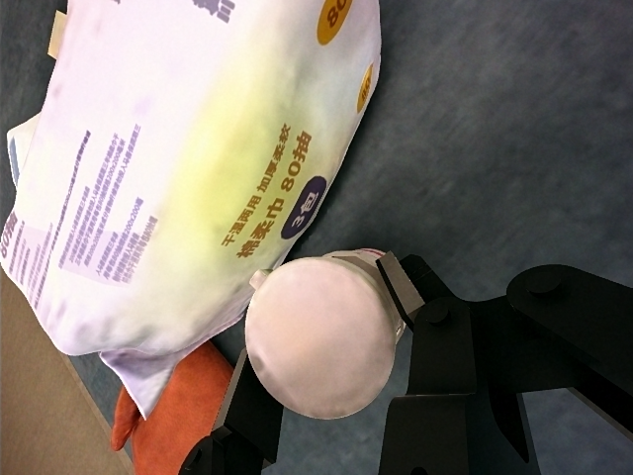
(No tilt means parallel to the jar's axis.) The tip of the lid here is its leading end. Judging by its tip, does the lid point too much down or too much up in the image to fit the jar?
down
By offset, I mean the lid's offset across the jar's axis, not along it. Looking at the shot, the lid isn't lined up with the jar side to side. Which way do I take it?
Right
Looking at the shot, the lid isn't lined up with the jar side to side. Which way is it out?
Left
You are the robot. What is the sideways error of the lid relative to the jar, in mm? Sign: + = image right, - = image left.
-2 mm
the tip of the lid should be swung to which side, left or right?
right
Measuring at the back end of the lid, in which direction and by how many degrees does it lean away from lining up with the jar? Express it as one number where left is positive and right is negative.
-6°
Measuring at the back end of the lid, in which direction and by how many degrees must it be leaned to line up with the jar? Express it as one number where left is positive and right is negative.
+6°
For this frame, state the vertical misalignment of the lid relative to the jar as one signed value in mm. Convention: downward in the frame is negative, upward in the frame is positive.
-1 mm
